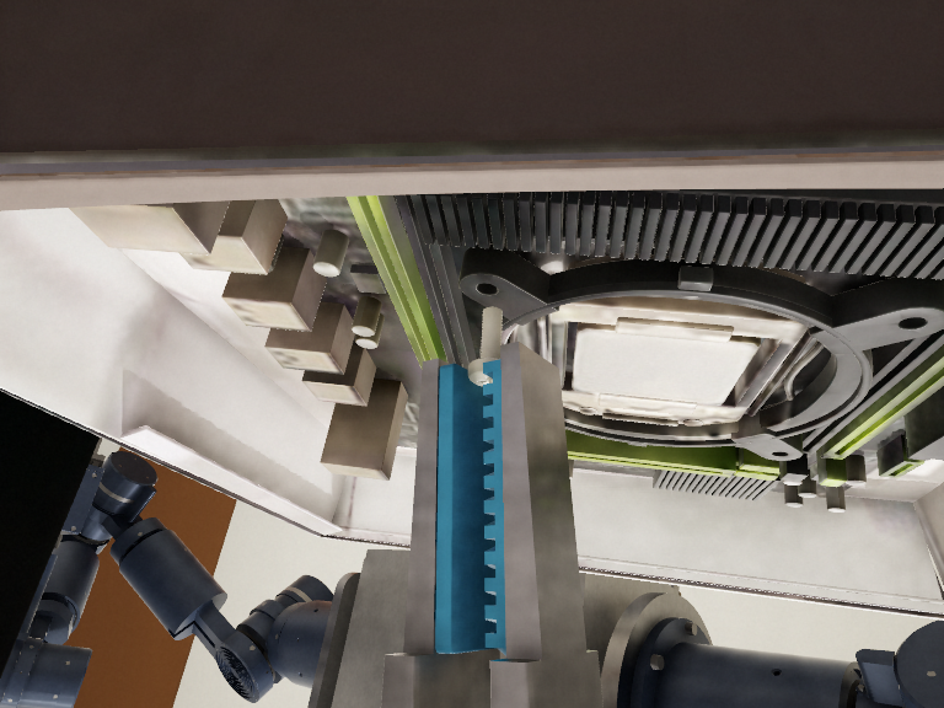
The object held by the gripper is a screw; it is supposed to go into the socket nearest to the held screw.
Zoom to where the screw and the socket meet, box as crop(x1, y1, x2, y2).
crop(410, 220, 590, 400)
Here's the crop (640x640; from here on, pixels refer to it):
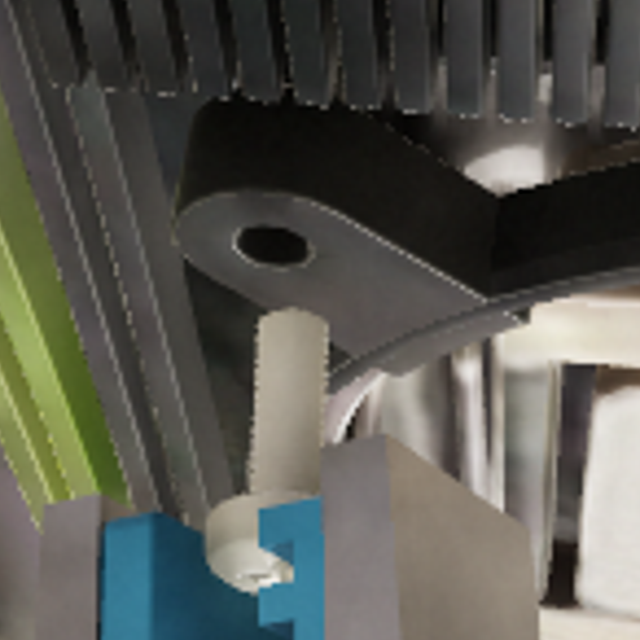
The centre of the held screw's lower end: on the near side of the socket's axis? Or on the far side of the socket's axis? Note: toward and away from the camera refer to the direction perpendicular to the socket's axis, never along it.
Near side
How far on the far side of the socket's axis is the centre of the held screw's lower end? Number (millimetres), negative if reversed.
-2.0
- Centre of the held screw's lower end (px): (293, 320)
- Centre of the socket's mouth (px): (272, 247)
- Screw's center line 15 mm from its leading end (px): (283, 573)
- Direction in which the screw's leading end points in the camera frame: [0.05, -0.91, 0.42]
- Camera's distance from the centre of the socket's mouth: 13.4 cm
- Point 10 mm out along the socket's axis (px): (245, 403)
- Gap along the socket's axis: 5.5 mm
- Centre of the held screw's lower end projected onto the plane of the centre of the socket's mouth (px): (307, 235)
